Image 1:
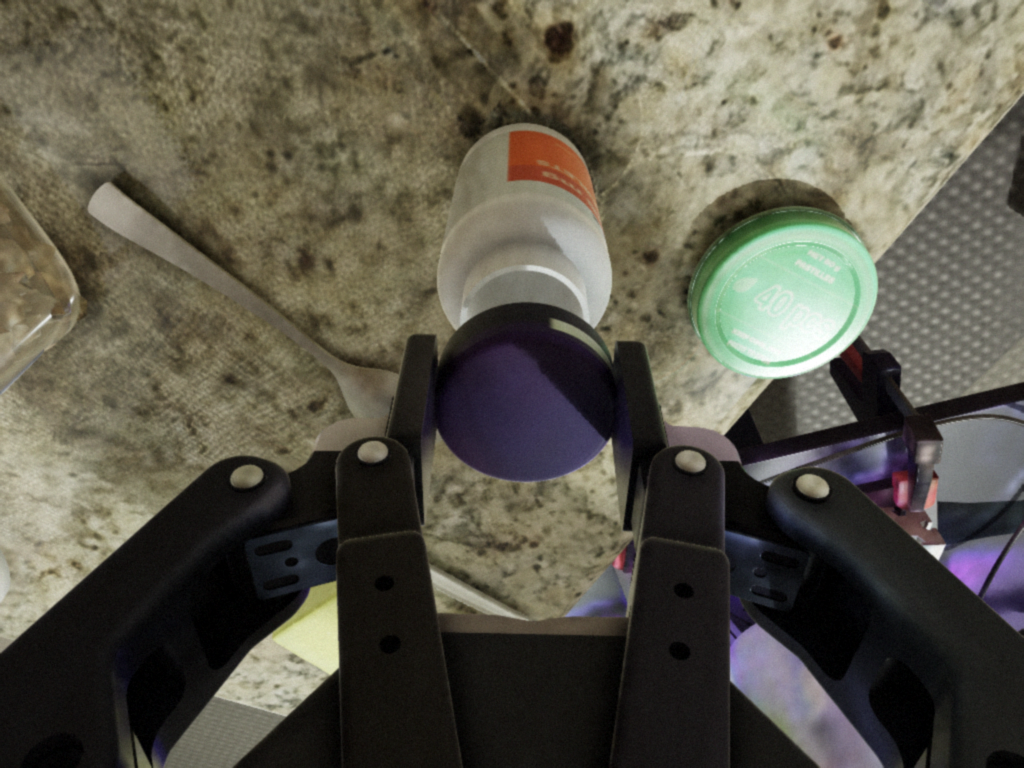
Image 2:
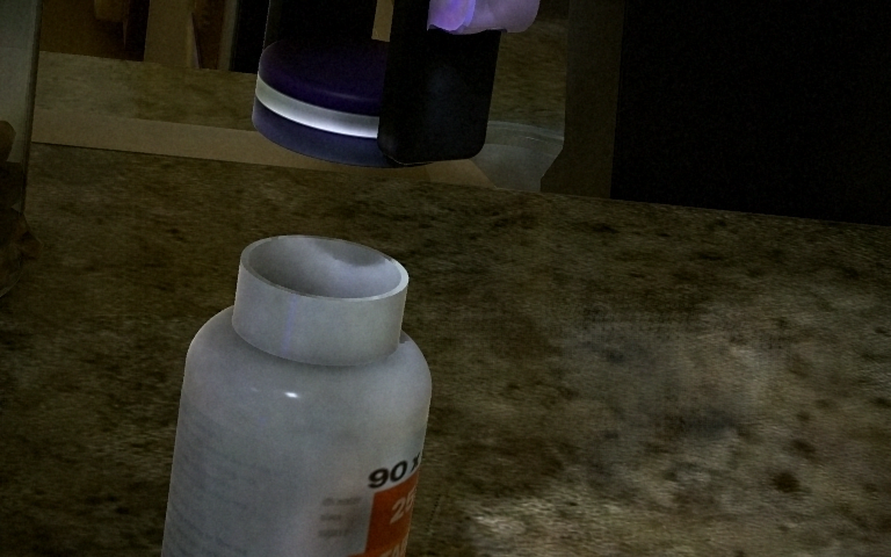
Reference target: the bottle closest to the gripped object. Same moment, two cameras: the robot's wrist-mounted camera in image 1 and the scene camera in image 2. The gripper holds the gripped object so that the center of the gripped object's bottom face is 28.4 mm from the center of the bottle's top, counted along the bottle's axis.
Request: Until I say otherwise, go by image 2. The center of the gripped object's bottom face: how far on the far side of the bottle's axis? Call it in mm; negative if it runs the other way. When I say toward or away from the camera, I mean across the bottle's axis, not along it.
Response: 1.2
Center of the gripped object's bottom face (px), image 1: [525, 378]
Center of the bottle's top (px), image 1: [524, 324]
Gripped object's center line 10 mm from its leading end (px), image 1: [525, 404]
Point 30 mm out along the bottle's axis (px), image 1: [525, 389]
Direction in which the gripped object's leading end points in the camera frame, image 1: [0.01, -0.57, 0.82]
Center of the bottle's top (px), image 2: [325, 267]
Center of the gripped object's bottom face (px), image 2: [353, 133]
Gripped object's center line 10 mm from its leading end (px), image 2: [359, 85]
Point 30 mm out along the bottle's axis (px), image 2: [345, 126]
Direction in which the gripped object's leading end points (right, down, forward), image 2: [-0.15, 0.92, 0.37]
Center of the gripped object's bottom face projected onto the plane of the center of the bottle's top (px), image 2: [333, 266]
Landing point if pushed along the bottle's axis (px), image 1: [524, 317]
